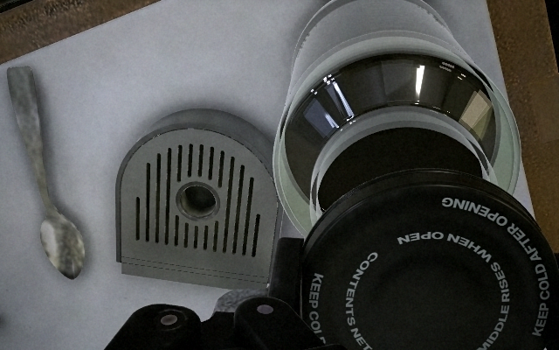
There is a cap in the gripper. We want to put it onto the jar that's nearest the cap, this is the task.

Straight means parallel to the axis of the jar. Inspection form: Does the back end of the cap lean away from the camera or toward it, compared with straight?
The back end leans 6° toward the camera.
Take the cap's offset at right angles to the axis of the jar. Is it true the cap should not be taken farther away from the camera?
Yes
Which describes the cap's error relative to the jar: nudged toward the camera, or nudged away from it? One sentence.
It's nudged away from the camera.
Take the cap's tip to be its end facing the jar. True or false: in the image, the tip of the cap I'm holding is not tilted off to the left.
False
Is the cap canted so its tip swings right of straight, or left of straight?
Left
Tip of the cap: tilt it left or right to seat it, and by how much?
Right by 3°
